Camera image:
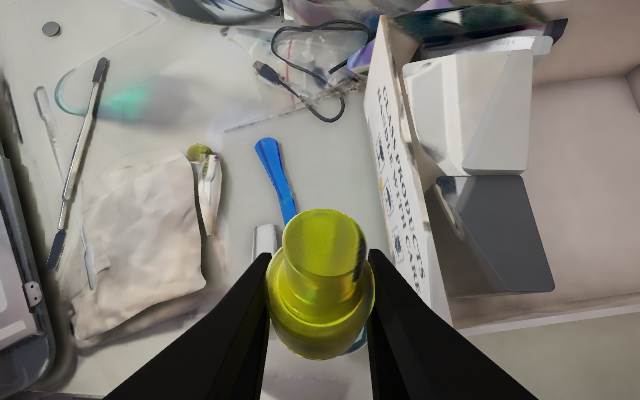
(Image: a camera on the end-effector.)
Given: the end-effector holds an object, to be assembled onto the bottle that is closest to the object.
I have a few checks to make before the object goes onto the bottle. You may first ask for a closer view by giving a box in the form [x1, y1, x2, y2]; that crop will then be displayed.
[220, 190, 430, 400]
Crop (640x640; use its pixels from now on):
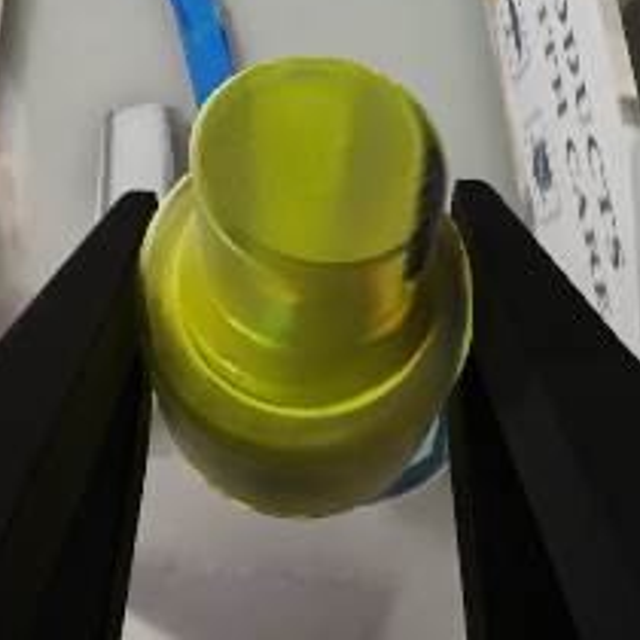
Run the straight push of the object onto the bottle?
Not yet. Tilt the object's back end 15.1° toward the bottom of the picture, pivoting on its leading end. Move the object 8.0 mm to the right and 3.6 mm toward the bottom of the picture. Then push it straight on.
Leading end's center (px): (295, 365)
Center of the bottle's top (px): (361, 397)
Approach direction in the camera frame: [-0.01, 0.28, 0.96]
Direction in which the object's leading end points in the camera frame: [-0.04, 0.52, 0.86]
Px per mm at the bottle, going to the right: 8.3
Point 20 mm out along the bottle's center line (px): (372, 402)
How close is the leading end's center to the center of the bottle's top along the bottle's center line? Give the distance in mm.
Unclear when looking along the axis: about 13 to 29 mm. A side view would help.
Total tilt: 15.2°
